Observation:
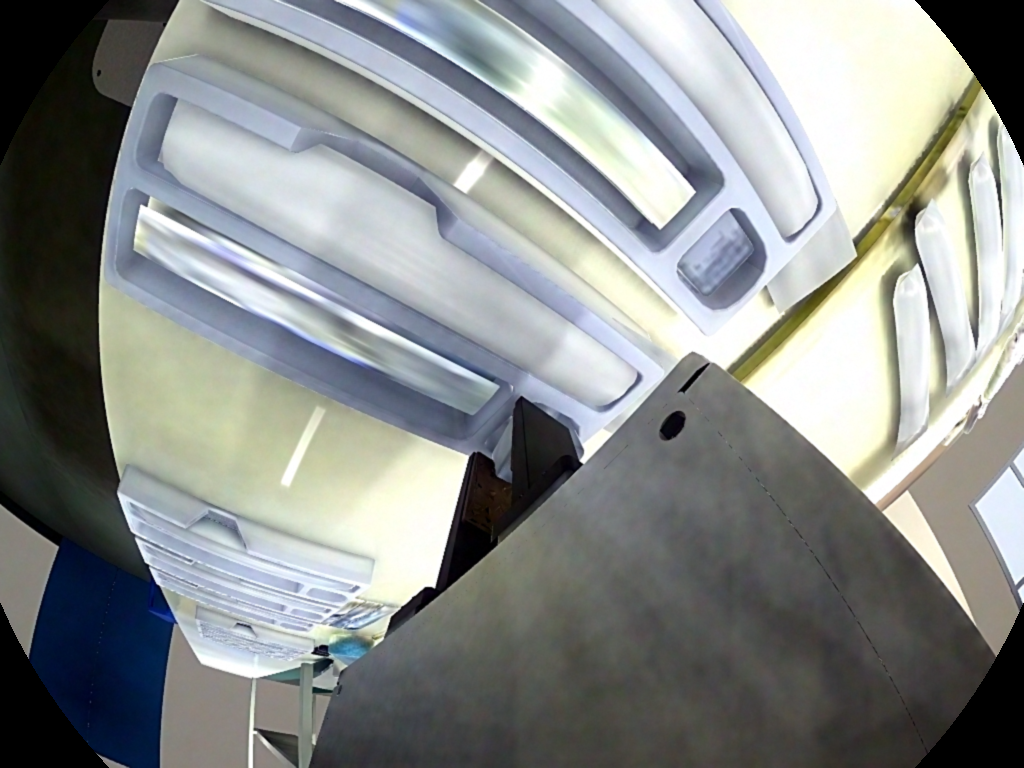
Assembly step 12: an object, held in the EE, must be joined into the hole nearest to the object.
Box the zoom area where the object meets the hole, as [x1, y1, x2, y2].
[450, 330, 630, 510]
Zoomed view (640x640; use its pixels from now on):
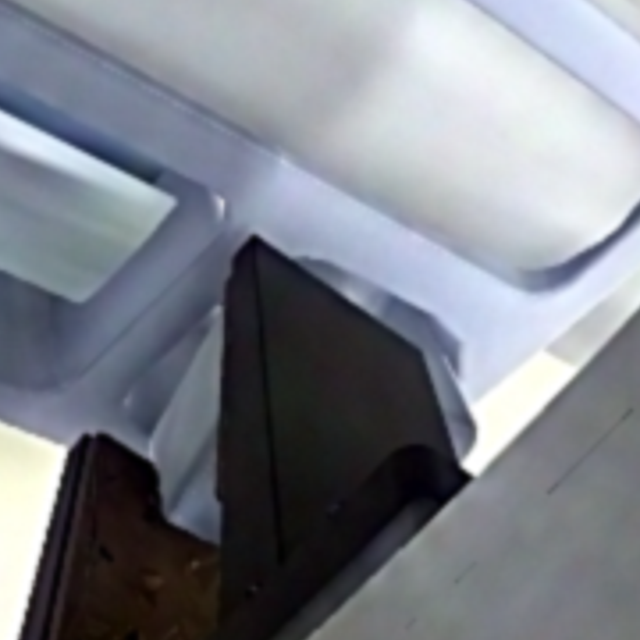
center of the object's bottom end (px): [296, 397]
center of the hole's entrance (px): [296, 383]
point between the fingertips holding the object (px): [241, 409]
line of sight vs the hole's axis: 50°
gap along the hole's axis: 4.7 mm
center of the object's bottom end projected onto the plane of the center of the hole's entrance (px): [290, 369]
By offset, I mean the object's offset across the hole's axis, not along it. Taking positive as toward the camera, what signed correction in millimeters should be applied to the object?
-3.0 mm
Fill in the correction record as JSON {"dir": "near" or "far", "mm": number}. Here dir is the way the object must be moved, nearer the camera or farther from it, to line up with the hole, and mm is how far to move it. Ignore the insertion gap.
{"dir": "far", "mm": 3.0}
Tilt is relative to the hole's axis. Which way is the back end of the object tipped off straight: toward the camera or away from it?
The back end is tipped toward the camera.
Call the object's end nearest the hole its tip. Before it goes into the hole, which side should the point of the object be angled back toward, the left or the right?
It should be angled back toward the right.
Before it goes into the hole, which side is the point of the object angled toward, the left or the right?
It's angled toward the left.
